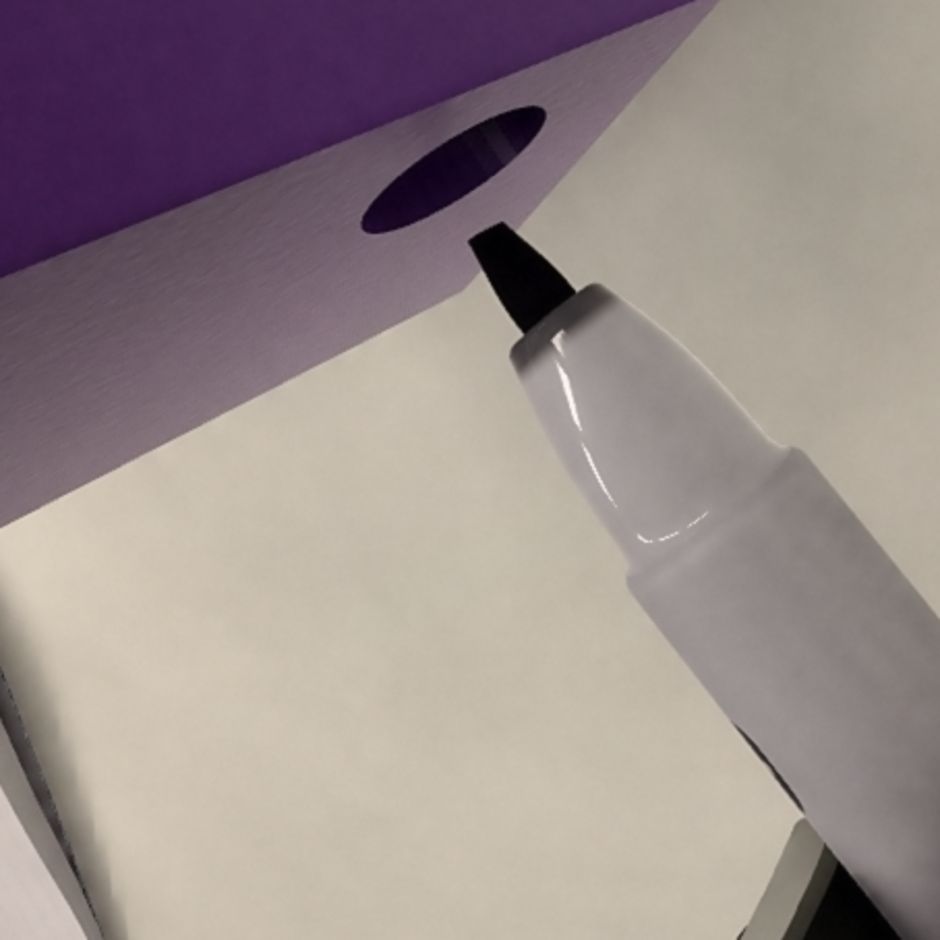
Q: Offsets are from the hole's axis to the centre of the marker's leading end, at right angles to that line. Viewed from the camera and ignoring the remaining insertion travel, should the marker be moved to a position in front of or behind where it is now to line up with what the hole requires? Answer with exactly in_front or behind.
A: behind
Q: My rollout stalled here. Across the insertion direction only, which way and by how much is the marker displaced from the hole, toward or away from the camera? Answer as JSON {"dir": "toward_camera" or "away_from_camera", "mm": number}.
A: {"dir": "toward_camera", "mm": 2.4}
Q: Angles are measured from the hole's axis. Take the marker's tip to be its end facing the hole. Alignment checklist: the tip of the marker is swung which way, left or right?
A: left
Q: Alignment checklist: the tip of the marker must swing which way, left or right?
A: right
